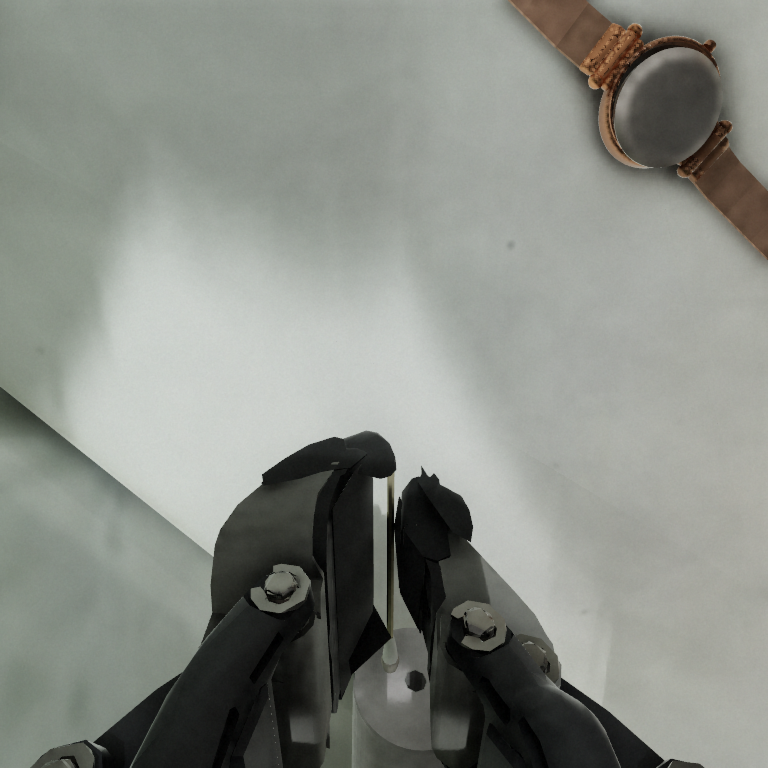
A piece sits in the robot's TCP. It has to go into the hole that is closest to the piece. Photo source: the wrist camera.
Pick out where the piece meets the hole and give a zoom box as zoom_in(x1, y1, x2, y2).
zoom_in(310, 600, 440, 730)
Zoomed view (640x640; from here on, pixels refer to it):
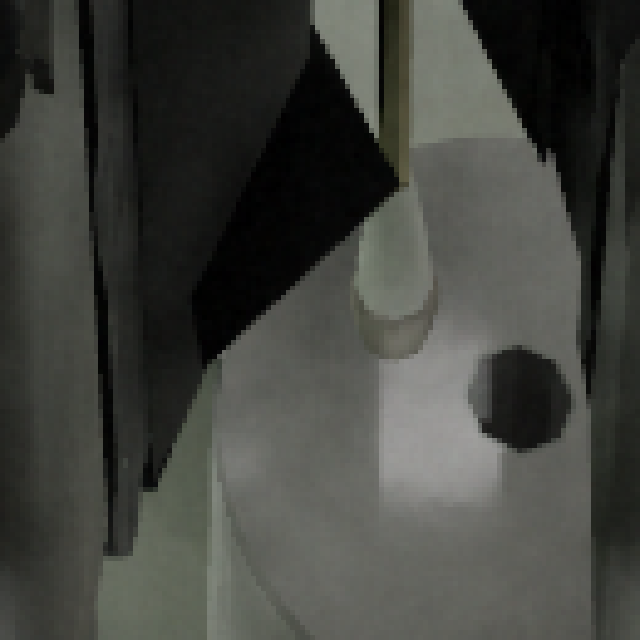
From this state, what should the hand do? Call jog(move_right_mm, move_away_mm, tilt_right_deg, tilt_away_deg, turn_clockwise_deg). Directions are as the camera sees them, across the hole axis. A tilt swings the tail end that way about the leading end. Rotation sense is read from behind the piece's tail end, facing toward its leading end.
jog(8.2, 1.4, 3, -5, 0)
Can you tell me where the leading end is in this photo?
(393, 346)
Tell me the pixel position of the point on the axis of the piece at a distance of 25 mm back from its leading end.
(395, 12)
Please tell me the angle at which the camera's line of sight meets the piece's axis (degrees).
42.3 deg
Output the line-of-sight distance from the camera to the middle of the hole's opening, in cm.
16.6 cm
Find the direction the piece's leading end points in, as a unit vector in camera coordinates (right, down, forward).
[0.00, 0.97, 0.24]
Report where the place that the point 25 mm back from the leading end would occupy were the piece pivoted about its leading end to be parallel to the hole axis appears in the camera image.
(410, 43)
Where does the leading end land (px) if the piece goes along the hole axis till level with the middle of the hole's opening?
(390, 401)
